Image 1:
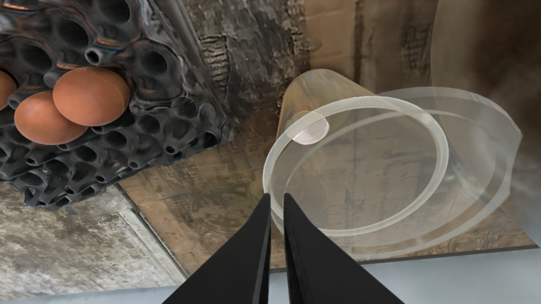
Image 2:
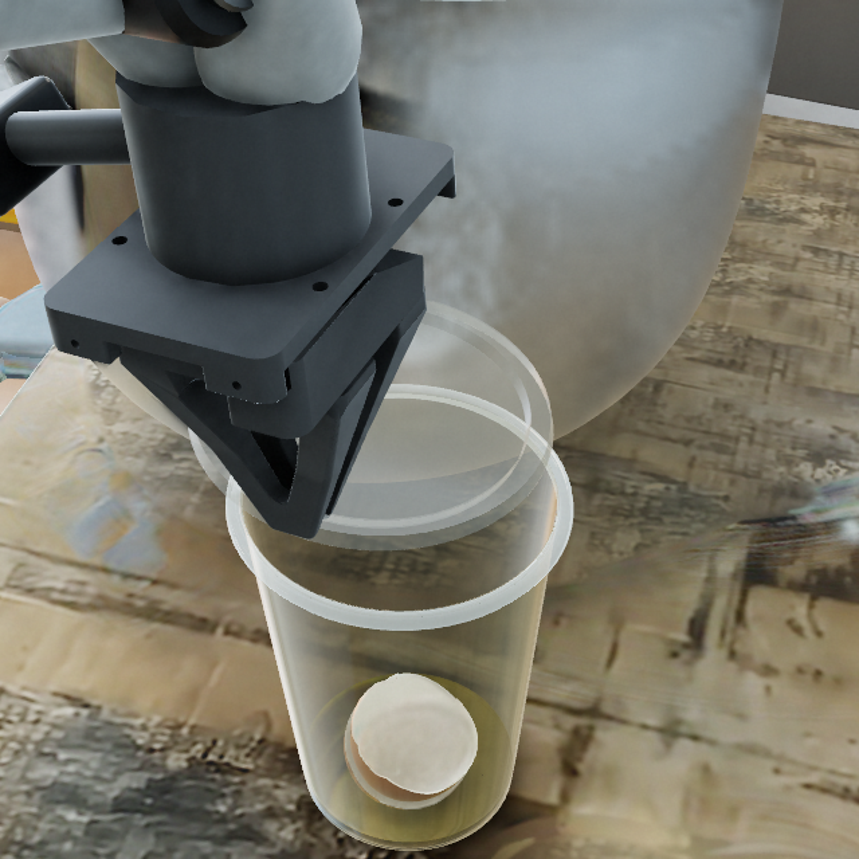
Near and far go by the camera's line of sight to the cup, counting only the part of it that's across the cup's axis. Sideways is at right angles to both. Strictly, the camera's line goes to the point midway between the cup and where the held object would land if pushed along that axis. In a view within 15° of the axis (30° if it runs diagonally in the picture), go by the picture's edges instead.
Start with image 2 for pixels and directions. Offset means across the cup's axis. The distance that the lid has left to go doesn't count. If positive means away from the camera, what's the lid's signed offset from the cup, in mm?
+10.6 mm
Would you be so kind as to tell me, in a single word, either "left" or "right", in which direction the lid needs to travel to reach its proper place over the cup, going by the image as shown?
right
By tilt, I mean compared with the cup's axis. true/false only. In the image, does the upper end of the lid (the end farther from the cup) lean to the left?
false
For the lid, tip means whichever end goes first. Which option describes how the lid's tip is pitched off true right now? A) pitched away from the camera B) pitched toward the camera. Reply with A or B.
A
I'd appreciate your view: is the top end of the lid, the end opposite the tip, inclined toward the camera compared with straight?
Yes
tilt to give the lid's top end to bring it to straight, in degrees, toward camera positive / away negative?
-2°
